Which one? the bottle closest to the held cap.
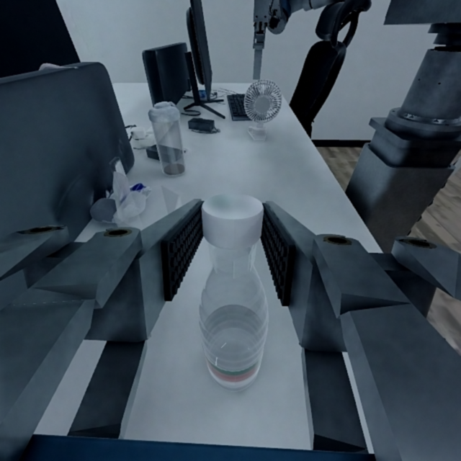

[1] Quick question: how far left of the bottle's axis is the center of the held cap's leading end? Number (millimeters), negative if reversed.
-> 0.2

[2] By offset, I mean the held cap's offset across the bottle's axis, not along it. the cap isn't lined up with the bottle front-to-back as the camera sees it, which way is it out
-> back, away from the camera

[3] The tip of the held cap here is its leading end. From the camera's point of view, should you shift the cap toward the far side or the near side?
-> The near side

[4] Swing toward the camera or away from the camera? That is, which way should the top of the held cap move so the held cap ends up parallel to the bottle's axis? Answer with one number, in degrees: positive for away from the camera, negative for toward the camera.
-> -11.0

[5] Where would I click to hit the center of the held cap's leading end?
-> (232, 234)

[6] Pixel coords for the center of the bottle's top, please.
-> (232, 243)

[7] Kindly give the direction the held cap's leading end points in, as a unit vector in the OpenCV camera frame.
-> [-0.02, 0.86, 0.52]

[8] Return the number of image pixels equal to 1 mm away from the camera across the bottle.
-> 1.2

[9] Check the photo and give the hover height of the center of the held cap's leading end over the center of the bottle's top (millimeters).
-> 4.4 mm

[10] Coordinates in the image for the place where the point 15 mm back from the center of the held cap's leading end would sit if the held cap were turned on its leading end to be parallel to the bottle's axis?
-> (232, 213)

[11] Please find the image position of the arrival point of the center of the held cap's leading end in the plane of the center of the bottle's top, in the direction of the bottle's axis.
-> (232, 239)
